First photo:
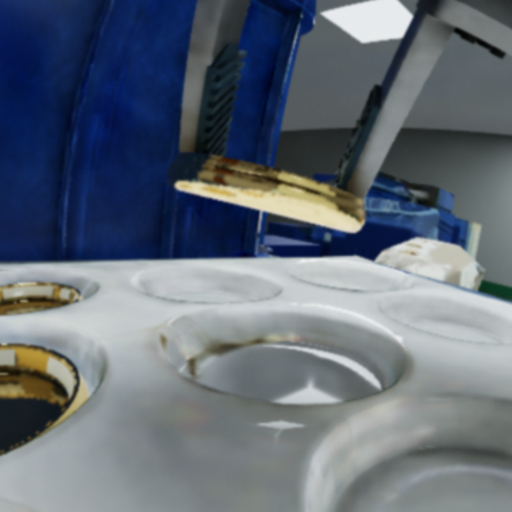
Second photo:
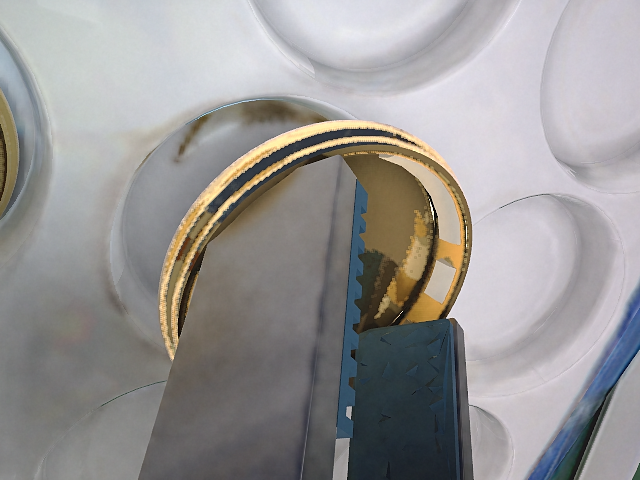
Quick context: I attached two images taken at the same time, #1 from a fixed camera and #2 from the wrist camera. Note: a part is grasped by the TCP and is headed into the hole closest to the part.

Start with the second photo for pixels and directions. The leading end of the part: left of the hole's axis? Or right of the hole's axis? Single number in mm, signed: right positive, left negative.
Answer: -1.3
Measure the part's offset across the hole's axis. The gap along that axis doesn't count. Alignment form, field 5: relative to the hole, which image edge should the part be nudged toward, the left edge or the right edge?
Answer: Right edge
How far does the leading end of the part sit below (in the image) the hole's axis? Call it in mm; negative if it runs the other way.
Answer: -14.5
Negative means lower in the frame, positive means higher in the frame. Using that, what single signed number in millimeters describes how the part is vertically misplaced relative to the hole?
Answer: +14.5 mm
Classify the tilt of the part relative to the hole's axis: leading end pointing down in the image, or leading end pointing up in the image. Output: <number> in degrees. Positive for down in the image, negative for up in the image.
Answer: -6
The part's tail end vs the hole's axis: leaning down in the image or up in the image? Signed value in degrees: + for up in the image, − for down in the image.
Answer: -6
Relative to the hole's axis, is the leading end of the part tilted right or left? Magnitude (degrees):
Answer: left, 5 degrees
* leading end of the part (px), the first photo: (262, 209)
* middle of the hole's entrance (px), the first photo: (286, 338)
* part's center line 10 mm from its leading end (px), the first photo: (270, 180)
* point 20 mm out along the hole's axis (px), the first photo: (291, 279)
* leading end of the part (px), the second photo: (316, 268)
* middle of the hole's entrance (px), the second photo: (270, 244)
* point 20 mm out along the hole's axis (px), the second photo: (292, 279)
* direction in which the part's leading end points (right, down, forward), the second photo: [-0.44, -0.49, 0.75]
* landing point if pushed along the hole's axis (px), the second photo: (263, 198)
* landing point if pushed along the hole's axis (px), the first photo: (251, 327)
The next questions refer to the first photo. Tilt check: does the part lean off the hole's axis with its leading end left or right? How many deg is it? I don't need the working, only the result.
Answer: left, 8 degrees
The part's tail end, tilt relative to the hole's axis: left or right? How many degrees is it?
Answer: right, 8 degrees
